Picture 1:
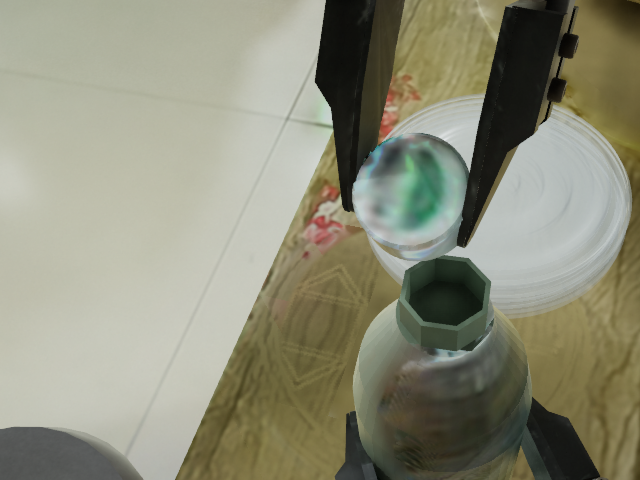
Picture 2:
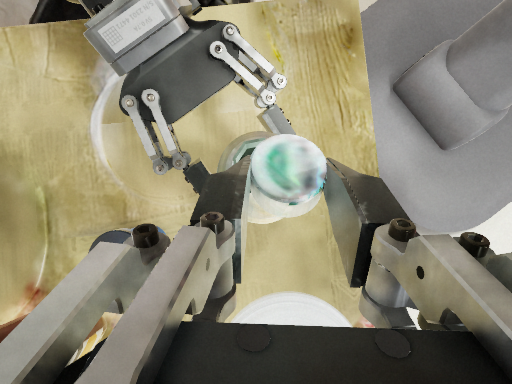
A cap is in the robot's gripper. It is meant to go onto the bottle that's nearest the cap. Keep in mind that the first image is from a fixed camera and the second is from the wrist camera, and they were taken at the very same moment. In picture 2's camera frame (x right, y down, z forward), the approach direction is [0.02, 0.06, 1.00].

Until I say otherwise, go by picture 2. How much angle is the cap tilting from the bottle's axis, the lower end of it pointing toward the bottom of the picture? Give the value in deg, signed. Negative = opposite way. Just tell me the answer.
24
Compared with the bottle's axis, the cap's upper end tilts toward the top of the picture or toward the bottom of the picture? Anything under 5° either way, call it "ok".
up
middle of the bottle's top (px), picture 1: (445, 290)
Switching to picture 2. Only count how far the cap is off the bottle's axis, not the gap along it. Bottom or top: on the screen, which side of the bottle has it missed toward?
bottom
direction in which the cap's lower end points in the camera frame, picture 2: [0.00, 0.46, 0.89]
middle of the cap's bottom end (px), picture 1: (419, 205)
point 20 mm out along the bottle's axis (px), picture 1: (447, 246)
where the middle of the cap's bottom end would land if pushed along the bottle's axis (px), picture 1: (419, 247)
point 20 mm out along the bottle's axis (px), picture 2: (258, 156)
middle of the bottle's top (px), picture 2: (258, 163)
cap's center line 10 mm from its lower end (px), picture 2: (287, 171)
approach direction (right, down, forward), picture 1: [0.10, 0.60, 0.79]
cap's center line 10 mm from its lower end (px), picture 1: (412, 194)
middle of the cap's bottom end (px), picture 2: (285, 184)
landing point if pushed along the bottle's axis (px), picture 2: (283, 187)
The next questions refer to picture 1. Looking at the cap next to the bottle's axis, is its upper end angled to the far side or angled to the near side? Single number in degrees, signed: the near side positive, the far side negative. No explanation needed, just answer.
22
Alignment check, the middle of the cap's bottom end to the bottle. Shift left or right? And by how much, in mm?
7.2 mm right
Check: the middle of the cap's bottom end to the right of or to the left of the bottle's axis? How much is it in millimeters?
7.2 mm left
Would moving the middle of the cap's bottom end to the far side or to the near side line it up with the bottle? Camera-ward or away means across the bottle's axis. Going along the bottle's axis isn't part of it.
near side
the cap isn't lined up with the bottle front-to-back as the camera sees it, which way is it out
back, away from the camera
